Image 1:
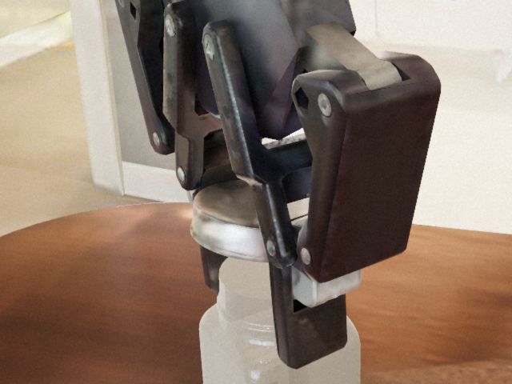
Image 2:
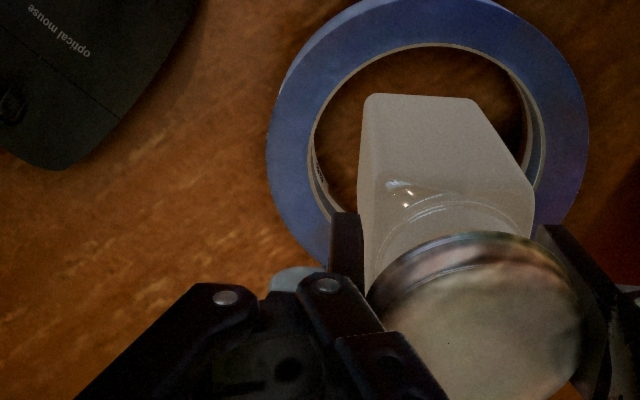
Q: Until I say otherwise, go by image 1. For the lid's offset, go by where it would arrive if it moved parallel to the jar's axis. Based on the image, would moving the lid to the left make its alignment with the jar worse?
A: Yes

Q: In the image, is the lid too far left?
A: Yes

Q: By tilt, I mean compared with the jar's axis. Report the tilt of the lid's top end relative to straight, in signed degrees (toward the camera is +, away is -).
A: -6°

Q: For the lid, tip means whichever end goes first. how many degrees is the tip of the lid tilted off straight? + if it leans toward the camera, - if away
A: +6°

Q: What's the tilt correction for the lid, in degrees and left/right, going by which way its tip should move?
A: 6° right

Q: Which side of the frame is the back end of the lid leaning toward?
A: Right

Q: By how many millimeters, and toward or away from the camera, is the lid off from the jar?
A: 3.6 mm toward the camera.

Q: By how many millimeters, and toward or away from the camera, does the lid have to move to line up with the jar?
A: 3.6 mm away from the camera.

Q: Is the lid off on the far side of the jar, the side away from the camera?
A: No
